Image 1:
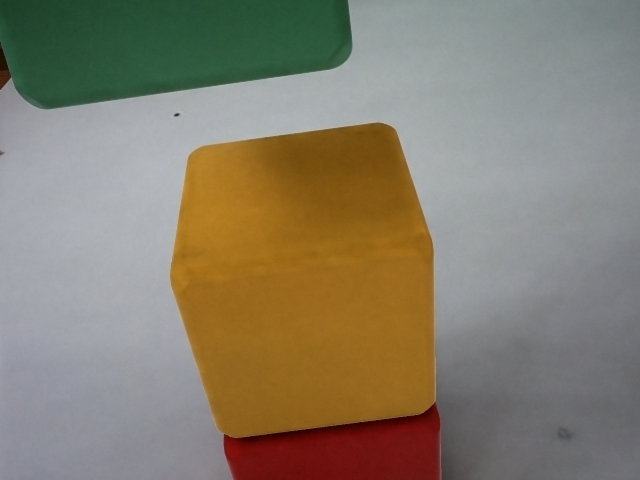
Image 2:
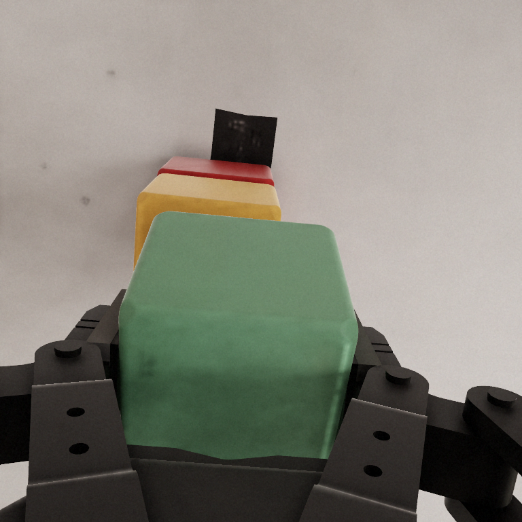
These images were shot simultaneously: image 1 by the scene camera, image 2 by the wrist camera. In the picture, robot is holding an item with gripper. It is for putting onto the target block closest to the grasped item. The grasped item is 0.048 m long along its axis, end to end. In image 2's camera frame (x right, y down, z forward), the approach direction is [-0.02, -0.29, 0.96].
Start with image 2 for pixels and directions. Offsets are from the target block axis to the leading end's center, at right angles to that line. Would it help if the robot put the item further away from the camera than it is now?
Yes
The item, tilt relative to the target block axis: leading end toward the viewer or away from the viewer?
toward
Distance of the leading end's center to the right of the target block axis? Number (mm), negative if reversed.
12
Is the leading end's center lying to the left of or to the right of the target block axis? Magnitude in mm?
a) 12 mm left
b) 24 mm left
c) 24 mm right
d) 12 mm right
d
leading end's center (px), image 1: (203, 61)
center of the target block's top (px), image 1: (294, 186)
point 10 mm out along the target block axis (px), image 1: (287, 142)
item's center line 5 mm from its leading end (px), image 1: (197, 31)
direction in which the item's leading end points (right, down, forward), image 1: [0.13, 0.90, 0.42]
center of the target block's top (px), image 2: (203, 270)
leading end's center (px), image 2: (238, 291)
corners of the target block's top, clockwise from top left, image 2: (136, 193), (281, 209), (265, 340), (130, 328)
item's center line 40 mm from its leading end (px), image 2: (232, 386)
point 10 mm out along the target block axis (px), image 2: (201, 279)
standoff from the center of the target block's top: 30 mm
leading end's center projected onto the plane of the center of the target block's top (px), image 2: (239, 260)
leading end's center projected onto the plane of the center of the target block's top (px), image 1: (236, 206)
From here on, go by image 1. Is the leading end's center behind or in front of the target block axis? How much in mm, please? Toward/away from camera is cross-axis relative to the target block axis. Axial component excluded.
in front, 4 mm
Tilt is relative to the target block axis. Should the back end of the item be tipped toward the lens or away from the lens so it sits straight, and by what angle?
Toward the lens, 12°
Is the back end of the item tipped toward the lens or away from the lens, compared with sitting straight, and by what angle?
Away from the lens, 12°
